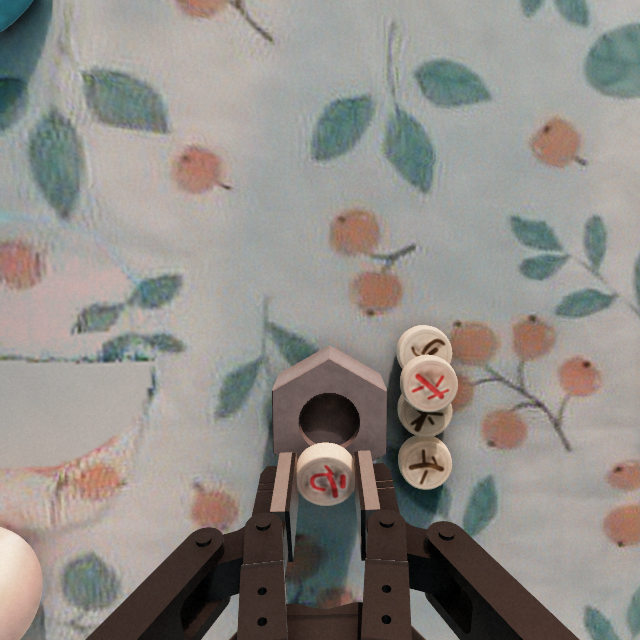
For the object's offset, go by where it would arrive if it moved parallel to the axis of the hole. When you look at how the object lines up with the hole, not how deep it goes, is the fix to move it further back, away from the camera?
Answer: No
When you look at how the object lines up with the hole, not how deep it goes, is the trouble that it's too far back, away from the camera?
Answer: Yes
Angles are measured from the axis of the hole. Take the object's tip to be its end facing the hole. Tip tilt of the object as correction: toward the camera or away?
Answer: As correction, the tip should be tilted 12° away from the camera.
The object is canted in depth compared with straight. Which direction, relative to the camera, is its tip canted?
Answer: Toward the camera
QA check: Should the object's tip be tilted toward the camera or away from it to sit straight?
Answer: The tip should be tilted 12° away from the camera.
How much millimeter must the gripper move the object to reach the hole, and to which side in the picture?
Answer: 1.1 mm to the right
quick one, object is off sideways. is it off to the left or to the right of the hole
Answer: to the left
